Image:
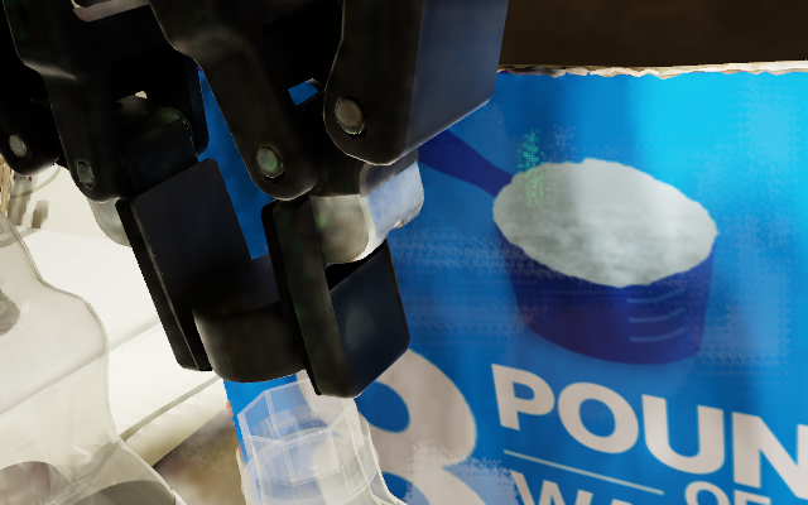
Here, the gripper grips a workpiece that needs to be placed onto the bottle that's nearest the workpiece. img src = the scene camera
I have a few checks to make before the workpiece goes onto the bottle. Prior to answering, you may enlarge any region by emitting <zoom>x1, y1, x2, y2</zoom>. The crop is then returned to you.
<zoom>170, 225, 450, 505</zoom>
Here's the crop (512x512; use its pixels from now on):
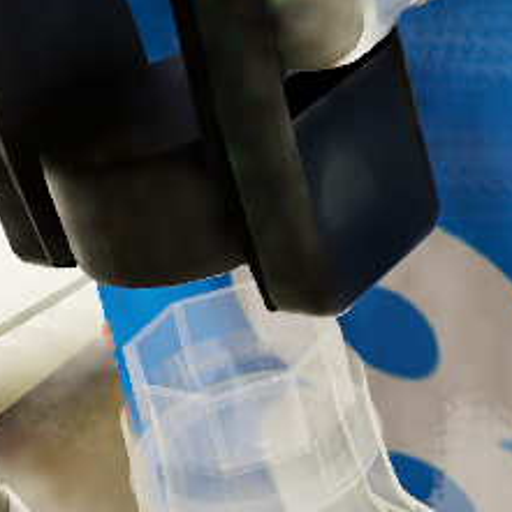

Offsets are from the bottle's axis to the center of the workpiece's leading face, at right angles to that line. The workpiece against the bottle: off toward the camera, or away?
toward the camera

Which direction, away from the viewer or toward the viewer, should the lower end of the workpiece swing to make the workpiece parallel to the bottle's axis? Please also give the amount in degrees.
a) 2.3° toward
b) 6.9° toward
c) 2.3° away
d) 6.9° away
c

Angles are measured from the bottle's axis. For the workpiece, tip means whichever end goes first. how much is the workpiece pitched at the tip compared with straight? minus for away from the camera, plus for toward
+2.3°

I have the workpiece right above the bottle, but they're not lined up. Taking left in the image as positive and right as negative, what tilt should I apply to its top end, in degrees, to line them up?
-6.7°

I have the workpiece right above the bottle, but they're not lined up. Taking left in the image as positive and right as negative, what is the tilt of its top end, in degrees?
6.7°

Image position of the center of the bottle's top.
(230, 336)

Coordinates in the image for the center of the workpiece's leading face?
(215, 210)

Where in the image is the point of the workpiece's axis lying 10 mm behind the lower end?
(184, 126)

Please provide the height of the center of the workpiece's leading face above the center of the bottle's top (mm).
17.4 mm

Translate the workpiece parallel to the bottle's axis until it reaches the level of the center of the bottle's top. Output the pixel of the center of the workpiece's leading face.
(247, 350)

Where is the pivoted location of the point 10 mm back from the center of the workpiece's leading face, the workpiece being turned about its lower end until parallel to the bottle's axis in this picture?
(196, 124)

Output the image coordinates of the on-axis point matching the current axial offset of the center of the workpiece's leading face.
(198, 198)
